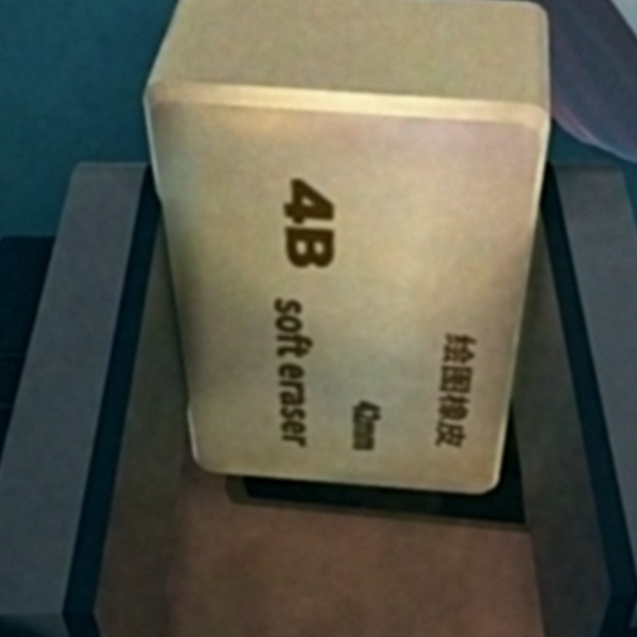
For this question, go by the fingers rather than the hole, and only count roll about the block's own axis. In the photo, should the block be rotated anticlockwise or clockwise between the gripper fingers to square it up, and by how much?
It should be rotated 7° anticlockwise between the fingers.

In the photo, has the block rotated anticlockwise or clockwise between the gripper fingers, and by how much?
It has rotated 7° clockwise between the fingers.

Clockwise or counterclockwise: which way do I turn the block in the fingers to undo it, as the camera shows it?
counterclockwise

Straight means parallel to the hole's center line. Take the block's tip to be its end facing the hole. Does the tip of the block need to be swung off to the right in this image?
No.

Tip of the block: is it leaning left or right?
Right.

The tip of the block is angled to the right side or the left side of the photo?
It is angled to the right side.

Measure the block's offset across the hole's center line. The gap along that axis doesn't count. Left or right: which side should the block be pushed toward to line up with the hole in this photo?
right

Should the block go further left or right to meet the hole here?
right

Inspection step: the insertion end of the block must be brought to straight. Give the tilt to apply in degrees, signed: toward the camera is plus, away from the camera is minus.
4°

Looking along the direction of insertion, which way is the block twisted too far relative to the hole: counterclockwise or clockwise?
clockwise

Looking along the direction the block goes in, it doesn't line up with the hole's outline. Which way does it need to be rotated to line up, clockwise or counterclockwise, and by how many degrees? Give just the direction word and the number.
counterclockwise 5

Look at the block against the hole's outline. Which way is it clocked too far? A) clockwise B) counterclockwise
A

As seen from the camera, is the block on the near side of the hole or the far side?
near

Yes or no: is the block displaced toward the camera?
Yes

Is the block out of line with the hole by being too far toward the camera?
Yes
